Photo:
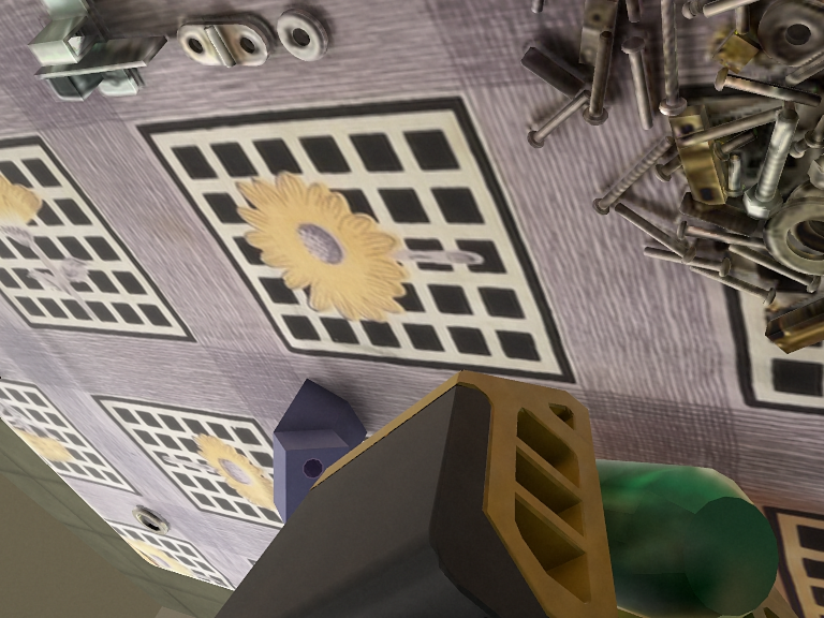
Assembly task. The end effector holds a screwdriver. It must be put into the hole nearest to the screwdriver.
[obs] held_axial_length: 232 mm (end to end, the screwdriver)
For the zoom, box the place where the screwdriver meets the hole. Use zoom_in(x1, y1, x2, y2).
zoom_in(280, 400, 390, 510)
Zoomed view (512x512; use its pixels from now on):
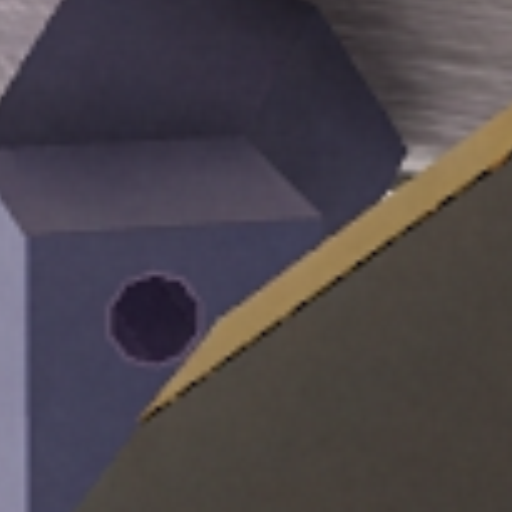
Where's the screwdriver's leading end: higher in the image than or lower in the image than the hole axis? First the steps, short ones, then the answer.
Leading end at [225, 332], hole at [154, 319]
Gap along the axis ≈ 16.7 mm
Pushed straight in, it lands at [186, 282]
Its miss has a component of 34.3 px up in the image
Scale that way ≈ 11.7 px/mm
Offset = 34.3 / 11.7 = 2.9 mm
=> higher
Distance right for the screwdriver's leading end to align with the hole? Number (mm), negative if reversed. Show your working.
Leading end at [225, 332], hole at [154, 319]
Gap along the axis ≈ 16.7 mm
Pushed straight in, it lands at [186, 282]
Its miss has a component of 32.2 px right
Scale that way ≈ 11.79 px/mm
Offset = 32.2 / 11.79 = 2.7 mm
=> -2.7
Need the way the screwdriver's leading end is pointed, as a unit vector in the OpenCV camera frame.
[-0.33, 0.13, 0.94]
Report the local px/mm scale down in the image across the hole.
11.7
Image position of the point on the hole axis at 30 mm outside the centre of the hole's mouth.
[224, 414]
